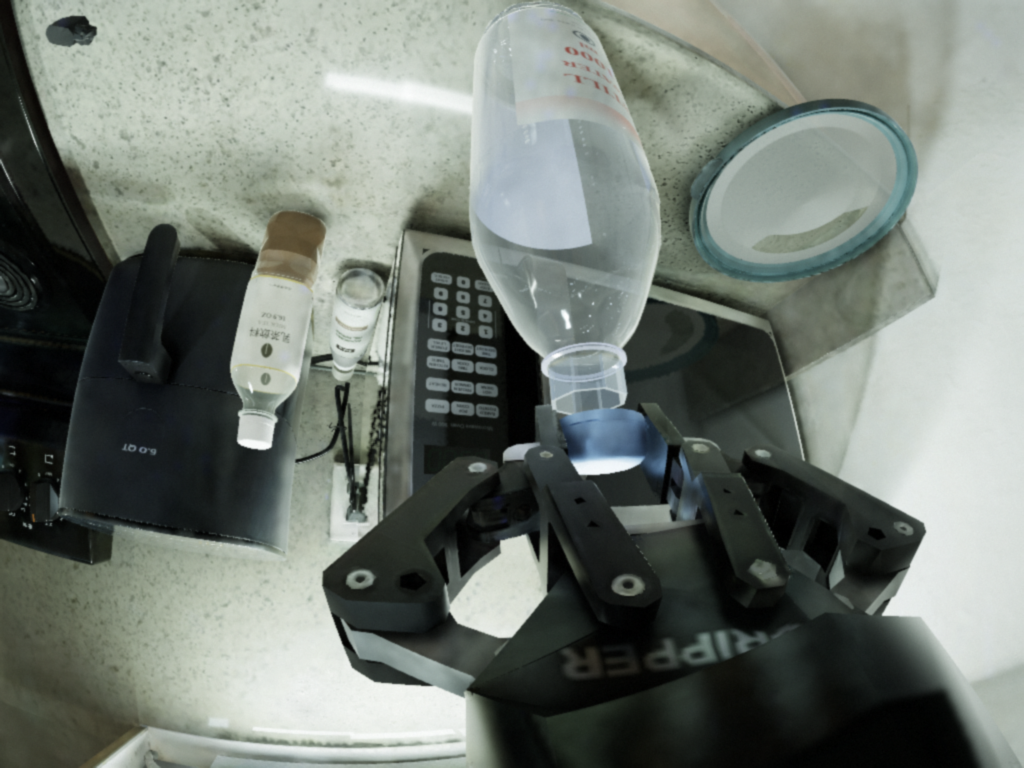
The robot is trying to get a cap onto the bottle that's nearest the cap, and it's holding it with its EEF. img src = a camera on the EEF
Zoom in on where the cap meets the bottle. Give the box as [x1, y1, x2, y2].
[490, 320, 670, 500]
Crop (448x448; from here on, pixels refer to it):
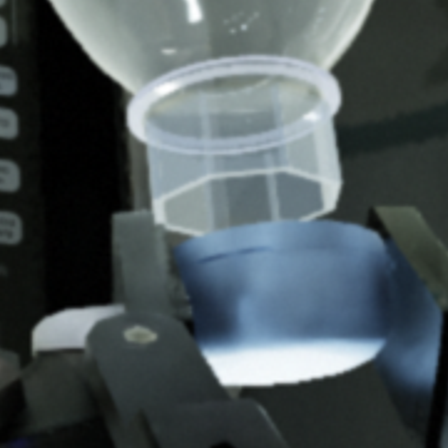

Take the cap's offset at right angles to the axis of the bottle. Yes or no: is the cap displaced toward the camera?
No

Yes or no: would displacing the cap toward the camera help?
Yes

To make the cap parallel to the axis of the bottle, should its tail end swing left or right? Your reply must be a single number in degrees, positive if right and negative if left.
+1

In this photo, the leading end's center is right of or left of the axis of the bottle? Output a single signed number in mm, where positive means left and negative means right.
-2.6

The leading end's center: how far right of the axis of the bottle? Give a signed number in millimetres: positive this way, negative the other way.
+2.6

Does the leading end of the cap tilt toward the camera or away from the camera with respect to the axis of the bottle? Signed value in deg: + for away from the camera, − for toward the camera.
0

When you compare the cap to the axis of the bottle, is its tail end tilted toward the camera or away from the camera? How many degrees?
0°

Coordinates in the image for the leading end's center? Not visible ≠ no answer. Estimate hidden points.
[270, 255]

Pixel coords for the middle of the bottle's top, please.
[246, 206]

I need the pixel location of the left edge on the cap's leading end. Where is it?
[157, 266]

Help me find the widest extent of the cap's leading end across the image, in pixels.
226 px

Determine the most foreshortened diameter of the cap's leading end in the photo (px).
67 px

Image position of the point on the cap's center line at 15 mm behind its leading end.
[279, 358]

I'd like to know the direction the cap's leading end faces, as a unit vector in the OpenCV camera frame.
[-0.02, -0.92, 0.39]

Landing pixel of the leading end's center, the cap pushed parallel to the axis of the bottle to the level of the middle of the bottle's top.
[267, 227]

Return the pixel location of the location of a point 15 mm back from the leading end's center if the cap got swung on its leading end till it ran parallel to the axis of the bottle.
[281, 358]

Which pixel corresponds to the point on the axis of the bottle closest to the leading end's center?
[249, 236]
